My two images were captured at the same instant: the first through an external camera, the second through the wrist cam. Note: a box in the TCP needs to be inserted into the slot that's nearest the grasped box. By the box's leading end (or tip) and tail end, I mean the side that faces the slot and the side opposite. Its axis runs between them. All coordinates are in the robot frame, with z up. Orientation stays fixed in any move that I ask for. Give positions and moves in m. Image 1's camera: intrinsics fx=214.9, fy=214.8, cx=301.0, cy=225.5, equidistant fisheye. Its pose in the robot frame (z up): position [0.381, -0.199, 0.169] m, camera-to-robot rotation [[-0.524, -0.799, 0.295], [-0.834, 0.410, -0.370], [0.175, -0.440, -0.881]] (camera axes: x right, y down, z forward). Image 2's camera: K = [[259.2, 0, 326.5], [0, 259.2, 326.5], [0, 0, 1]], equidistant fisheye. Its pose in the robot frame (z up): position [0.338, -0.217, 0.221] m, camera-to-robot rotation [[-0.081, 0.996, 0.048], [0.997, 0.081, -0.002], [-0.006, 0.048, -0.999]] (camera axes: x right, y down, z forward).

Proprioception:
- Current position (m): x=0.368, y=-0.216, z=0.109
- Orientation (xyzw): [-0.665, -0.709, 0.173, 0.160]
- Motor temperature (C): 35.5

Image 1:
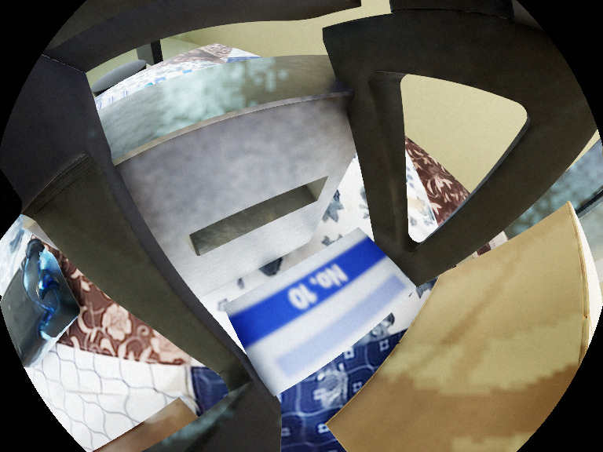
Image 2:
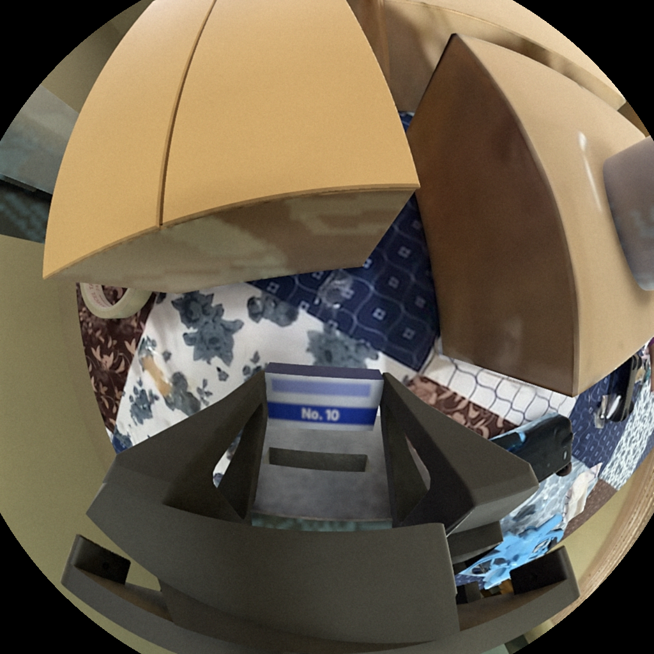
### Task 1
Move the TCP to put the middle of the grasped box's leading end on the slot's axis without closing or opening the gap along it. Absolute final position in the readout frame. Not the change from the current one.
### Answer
x=0.368, y=-0.216, z=0.106
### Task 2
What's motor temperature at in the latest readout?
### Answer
35.5 C
